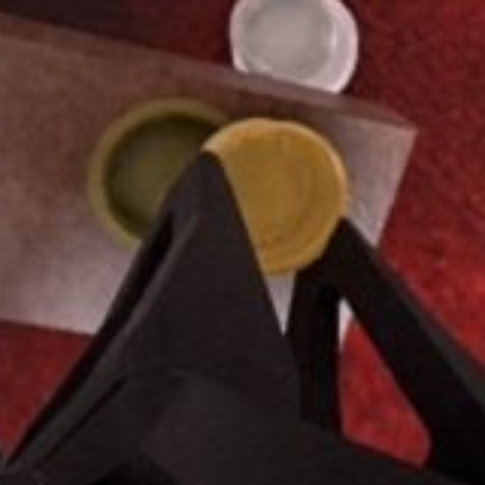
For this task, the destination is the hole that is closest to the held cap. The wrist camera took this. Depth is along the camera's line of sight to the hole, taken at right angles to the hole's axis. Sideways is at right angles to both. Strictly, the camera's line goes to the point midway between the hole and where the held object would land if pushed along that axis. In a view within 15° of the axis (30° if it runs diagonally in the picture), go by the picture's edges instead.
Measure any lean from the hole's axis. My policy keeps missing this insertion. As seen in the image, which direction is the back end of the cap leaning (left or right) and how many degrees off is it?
Right, 10 degrees
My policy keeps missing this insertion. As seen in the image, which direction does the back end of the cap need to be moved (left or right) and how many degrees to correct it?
Left, 10 degrees
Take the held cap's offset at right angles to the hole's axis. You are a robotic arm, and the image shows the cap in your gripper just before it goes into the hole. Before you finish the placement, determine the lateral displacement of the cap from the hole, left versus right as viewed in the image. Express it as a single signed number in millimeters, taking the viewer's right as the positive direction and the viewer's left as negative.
+16 mm
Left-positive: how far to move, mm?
16 mm
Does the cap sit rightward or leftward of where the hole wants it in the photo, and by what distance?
Rightward, 16 mm
